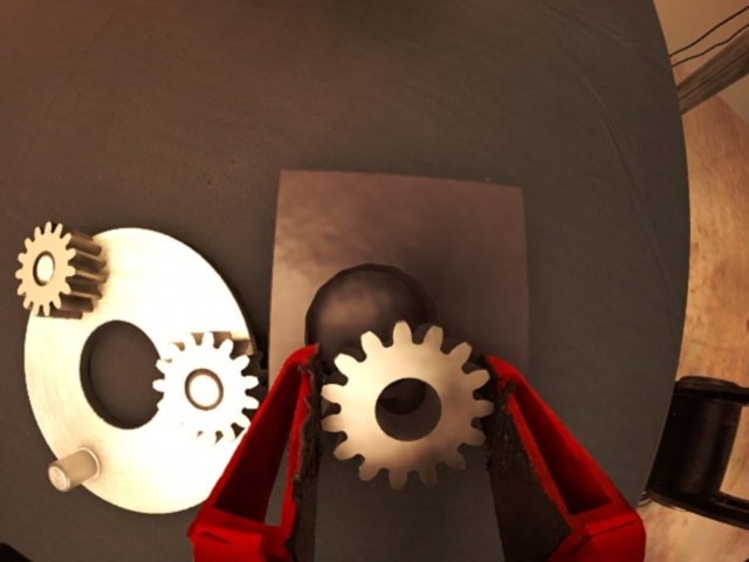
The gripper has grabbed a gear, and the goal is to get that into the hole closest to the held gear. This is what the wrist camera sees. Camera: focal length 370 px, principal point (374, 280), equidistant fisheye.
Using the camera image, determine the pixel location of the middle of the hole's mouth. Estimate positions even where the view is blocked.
(373, 331)

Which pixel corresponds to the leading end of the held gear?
(401, 390)

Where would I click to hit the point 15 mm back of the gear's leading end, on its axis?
(405, 401)

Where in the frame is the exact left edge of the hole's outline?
(303, 331)

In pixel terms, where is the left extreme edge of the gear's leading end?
(330, 390)

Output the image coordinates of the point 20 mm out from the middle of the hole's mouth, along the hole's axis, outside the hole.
(380, 331)

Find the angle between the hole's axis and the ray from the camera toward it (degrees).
5.9 deg

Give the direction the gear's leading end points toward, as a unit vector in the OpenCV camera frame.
[0.01, 0.11, 0.99]

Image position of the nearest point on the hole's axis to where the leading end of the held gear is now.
(378, 331)

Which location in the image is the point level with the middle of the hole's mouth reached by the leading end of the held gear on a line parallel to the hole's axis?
(394, 384)

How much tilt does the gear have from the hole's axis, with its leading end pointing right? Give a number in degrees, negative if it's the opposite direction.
6.3

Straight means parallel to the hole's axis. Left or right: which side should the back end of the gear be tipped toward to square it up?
Right

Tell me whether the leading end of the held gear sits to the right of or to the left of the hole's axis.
Right

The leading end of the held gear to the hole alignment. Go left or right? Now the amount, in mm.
Left, 6.9 mm

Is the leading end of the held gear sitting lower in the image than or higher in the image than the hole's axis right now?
Lower

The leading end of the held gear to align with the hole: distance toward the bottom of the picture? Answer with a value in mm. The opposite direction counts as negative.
-17.9

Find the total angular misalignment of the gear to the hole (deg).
6.5 deg
